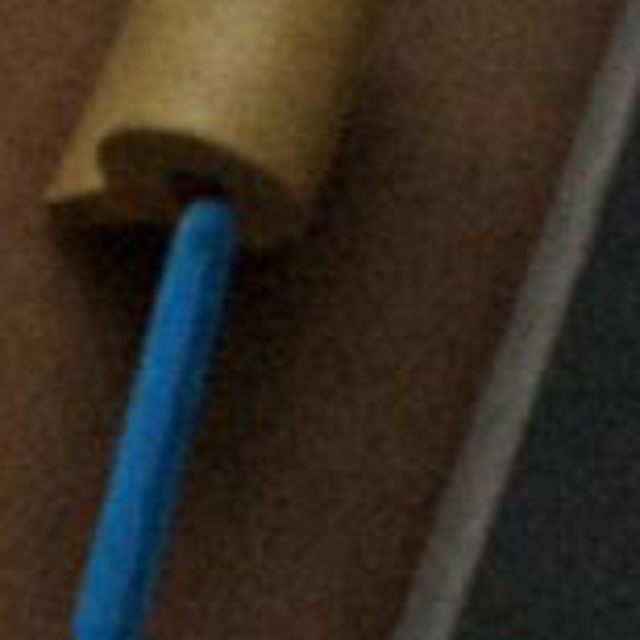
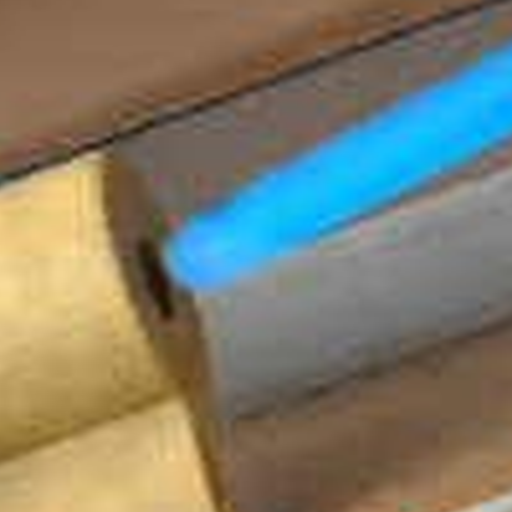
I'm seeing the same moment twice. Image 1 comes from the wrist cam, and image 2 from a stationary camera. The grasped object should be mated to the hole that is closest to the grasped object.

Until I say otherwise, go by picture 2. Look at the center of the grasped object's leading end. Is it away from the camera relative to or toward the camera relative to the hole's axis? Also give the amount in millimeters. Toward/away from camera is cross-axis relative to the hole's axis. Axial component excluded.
Away, 2 mm
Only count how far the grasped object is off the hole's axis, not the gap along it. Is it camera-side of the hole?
No.
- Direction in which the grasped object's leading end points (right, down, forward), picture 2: [-0.87, 0.47, 0.13]
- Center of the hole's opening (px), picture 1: (197, 191)
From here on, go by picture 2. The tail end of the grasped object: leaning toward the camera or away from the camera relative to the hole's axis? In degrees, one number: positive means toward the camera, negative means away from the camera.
-4
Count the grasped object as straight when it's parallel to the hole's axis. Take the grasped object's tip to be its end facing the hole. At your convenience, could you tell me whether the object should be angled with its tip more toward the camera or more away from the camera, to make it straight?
Away
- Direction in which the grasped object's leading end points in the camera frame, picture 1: [0.25, -0.78, 0.57]
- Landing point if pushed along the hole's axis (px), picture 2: (159, 272)
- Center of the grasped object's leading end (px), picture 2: (168, 269)
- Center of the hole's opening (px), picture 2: (155, 278)
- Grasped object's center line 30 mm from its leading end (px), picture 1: (140, 496)
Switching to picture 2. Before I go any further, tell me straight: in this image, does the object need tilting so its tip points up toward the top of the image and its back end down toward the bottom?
Yes
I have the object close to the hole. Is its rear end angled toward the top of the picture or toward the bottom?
Top
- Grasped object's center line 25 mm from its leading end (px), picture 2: (460, 114)
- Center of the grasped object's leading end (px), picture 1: (213, 207)
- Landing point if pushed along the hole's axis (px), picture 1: (215, 200)
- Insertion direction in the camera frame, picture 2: [-0.92, 0.34, 0.21]
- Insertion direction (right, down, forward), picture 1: [0.37, -0.80, 0.48]
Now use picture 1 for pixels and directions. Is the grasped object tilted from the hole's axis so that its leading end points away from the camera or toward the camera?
Away
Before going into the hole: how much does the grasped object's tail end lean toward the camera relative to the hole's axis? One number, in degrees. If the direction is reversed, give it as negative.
+6
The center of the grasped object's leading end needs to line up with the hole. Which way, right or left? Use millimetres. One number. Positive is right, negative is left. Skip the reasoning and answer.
-2
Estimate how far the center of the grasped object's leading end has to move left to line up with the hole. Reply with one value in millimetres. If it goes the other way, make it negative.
+2
